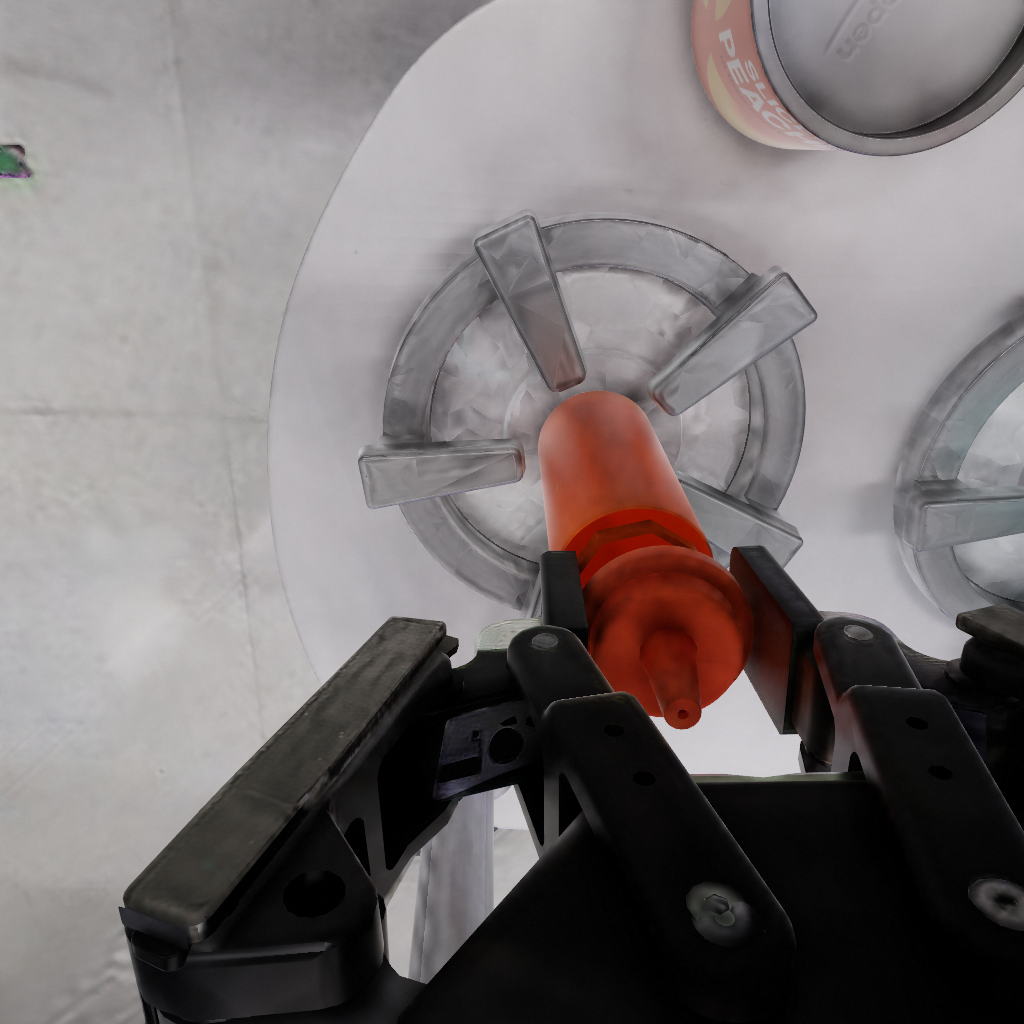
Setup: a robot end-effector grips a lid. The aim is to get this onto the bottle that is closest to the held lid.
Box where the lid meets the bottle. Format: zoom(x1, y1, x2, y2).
zoom(490, 490, 830, 830)
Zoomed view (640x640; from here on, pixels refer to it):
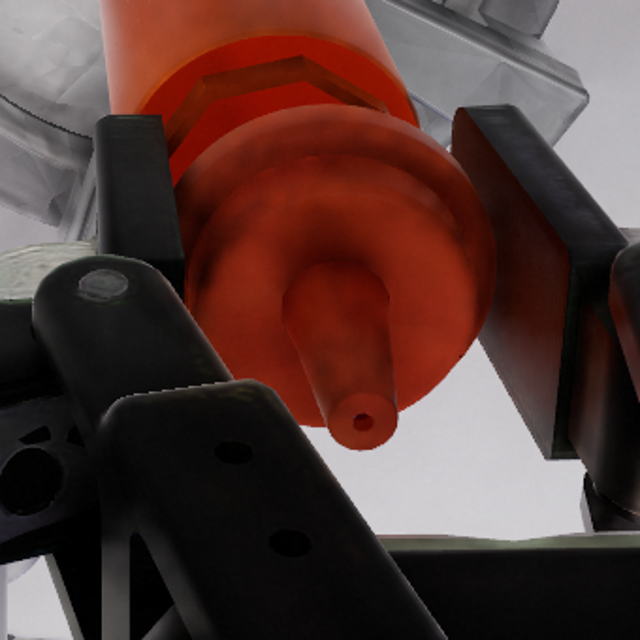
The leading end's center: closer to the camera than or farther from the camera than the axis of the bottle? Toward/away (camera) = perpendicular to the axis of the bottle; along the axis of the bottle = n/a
Farther
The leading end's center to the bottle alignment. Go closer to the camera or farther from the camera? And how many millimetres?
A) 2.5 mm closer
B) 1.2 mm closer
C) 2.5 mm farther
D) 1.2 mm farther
A
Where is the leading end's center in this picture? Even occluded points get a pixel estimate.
(318, 255)
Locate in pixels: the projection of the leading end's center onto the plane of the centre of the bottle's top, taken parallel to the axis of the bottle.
(299, 198)
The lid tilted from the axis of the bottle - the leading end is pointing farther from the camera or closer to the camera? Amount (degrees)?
7 deg farther
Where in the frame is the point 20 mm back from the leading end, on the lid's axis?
(353, 351)
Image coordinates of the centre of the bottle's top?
(277, 185)
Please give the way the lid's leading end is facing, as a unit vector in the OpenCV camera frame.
[0.01, -0.32, 0.95]
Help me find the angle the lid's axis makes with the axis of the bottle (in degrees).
7
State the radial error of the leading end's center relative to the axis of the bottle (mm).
3.2
